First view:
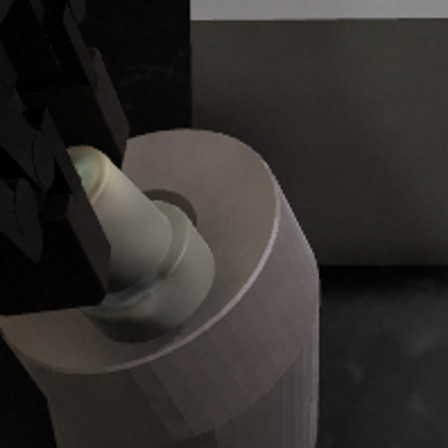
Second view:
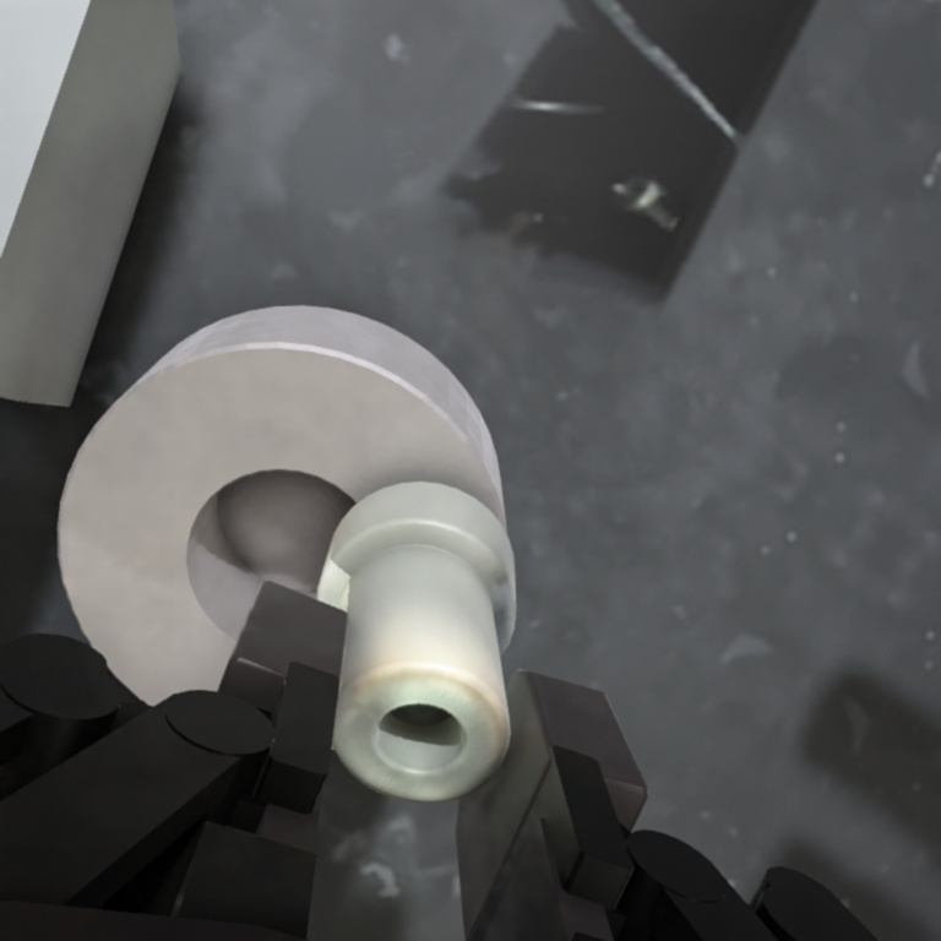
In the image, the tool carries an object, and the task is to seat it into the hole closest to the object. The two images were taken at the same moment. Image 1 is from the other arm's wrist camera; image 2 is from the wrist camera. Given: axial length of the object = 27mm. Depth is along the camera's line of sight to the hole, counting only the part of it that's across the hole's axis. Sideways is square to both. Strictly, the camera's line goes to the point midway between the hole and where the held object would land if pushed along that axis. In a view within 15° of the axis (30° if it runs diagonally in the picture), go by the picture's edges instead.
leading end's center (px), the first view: [153, 289]
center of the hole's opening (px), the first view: [131, 241]
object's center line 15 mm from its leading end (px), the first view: [107, 224]
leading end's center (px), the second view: [421, 567]
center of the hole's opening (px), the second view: [283, 564]
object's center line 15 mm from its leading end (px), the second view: [411, 643]
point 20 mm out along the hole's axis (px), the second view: [251, 656]
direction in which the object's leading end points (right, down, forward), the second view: [0.02, -0.39, 0.92]
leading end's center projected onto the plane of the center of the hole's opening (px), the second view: [421, 556]
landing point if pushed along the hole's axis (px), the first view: [161, 301]

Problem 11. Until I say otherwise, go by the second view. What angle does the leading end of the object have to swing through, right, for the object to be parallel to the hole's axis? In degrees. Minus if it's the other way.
-1

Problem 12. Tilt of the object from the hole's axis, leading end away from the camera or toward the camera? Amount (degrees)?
3° toward

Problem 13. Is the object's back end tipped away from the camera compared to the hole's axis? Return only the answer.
yes

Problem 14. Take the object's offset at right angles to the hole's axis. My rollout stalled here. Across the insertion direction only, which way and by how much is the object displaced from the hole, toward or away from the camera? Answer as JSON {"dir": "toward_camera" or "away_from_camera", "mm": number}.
{"dir": "toward_camera", "mm": 4.2}

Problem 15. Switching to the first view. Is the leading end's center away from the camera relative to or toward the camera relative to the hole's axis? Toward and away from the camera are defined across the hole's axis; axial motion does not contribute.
toward

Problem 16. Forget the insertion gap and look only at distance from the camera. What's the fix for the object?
Move it away from the camera.
